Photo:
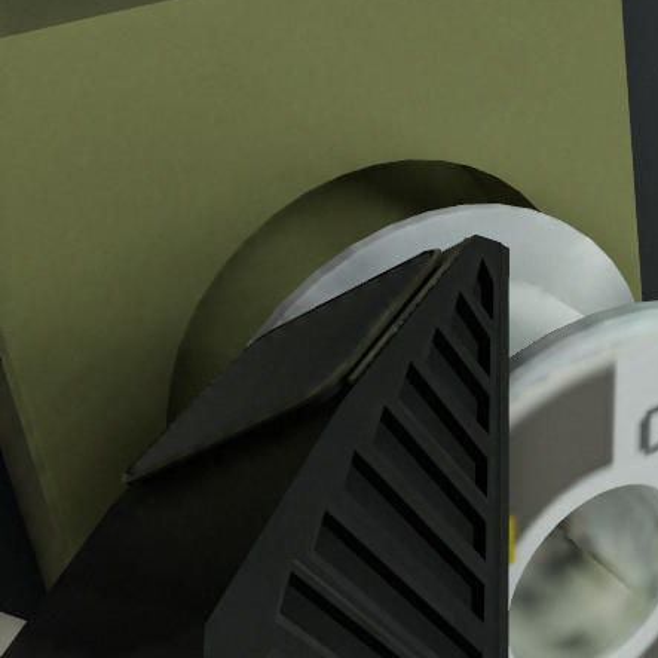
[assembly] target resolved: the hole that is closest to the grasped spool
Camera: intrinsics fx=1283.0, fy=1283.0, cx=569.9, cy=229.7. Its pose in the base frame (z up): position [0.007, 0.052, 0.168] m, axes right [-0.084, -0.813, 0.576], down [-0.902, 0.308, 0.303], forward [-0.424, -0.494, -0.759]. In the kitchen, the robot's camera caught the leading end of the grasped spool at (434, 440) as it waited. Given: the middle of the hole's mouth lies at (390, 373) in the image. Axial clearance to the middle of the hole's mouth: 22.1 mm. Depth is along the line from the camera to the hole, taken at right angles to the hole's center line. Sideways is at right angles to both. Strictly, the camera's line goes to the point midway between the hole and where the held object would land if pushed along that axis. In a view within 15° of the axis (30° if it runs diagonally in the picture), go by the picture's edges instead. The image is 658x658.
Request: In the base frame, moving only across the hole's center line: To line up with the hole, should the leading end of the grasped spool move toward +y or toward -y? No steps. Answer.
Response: -y
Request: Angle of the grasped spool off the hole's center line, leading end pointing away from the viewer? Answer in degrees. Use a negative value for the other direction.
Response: -3.2
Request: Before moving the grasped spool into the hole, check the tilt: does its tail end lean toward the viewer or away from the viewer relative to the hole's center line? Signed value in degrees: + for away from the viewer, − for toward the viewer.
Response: 3.2
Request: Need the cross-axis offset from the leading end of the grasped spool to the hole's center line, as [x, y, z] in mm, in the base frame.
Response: [-3.6, -5.6, 0.0]
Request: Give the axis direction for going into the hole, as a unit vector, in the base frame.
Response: [0.00, 0.00, -1.00]
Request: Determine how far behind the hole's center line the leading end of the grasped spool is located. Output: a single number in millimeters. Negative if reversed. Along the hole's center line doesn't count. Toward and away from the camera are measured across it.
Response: -6.0
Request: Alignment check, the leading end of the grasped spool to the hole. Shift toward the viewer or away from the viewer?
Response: Away
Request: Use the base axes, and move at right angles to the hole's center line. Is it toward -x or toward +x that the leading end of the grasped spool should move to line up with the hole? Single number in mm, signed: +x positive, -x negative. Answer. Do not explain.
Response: -3.6
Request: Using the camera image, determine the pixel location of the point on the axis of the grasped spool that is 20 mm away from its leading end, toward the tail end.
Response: (539, 530)
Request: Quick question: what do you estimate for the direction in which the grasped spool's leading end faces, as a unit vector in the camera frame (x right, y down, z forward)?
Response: [-0.61, -0.33, 0.72]
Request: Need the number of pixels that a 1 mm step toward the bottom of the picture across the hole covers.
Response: 7.9
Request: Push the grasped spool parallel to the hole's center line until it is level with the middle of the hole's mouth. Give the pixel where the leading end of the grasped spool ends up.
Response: (347, 365)
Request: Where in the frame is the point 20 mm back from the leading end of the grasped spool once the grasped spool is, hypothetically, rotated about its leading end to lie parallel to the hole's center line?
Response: (533, 525)
